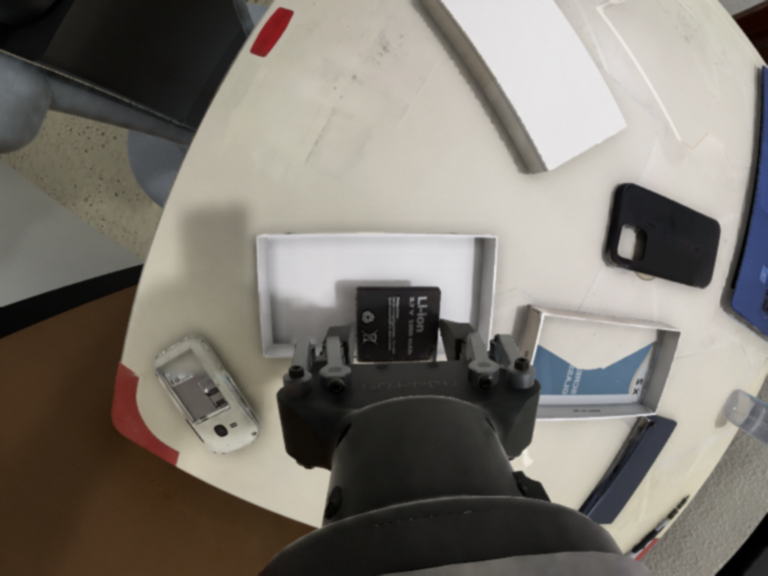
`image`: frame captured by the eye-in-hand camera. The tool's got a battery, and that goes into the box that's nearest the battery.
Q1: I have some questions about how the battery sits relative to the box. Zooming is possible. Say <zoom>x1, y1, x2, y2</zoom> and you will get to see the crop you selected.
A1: <zoom>170, 126, 620, 576</zoom>
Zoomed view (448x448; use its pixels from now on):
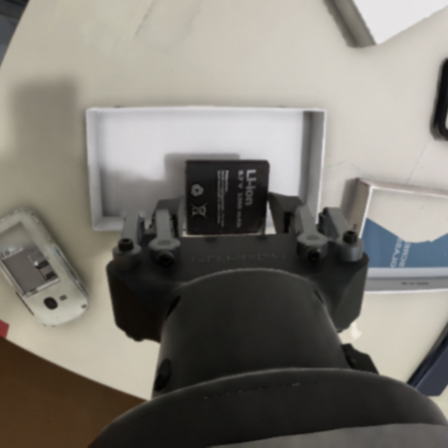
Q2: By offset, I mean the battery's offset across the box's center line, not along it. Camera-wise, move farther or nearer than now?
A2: Nearer
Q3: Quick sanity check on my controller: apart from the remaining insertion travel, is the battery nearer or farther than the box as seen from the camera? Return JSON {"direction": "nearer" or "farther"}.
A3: {"direction": "farther"}
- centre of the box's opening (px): [207, 171]
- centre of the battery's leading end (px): [225, 196]
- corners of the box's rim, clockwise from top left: [87, 110], [324, 110], [316, 225], [94, 228]
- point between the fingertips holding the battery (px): [226, 195]
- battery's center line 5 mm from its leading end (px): [226, 199]
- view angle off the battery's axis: 23°
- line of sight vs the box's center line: 13°
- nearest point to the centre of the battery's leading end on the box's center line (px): [207, 174]
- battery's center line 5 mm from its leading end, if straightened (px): [226, 199]
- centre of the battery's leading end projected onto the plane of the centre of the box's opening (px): [224, 193]
